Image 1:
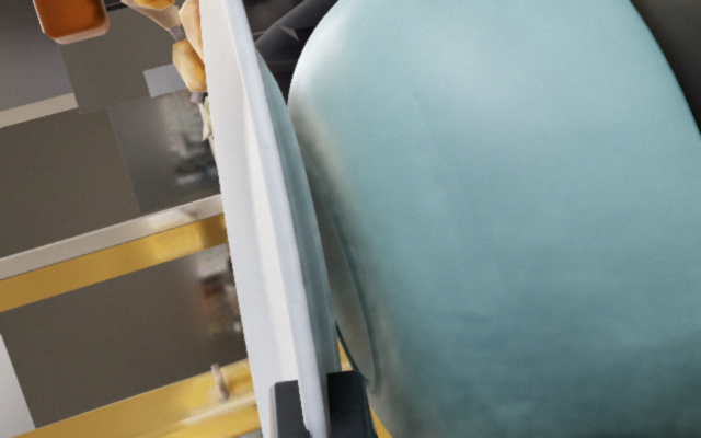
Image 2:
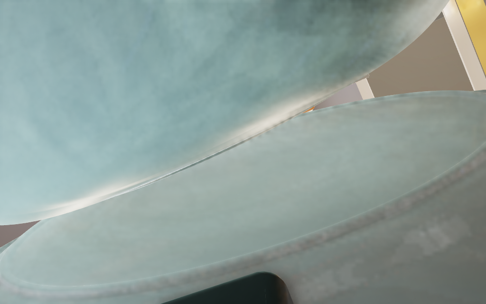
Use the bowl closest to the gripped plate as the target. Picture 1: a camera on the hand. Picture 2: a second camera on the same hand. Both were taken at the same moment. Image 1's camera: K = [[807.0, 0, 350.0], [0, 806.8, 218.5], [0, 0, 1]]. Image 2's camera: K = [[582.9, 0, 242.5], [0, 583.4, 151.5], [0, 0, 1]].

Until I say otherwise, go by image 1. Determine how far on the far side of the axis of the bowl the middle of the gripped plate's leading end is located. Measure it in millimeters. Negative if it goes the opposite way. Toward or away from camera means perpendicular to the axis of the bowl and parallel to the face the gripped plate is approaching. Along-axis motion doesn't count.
4
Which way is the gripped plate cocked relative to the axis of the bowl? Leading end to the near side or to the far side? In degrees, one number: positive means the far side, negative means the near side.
1
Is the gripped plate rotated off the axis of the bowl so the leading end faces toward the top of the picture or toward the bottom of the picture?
down
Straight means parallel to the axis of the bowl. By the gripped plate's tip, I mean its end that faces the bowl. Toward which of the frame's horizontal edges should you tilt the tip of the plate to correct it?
Toward the top edge
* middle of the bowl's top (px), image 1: (330, 274)
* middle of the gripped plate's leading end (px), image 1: (295, 285)
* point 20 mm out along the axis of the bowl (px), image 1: (265, 295)
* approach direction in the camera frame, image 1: [0.94, -0.29, 0.18]
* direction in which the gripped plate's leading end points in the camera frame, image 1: [0.97, -0.16, 0.20]
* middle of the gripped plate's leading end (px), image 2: (247, 166)
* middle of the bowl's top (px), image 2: (222, 134)
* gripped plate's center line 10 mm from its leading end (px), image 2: (258, 201)
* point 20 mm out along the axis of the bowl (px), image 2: (256, 205)
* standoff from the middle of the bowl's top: 10 mm
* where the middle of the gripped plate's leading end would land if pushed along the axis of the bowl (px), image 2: (230, 129)
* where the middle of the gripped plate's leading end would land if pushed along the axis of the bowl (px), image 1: (329, 274)
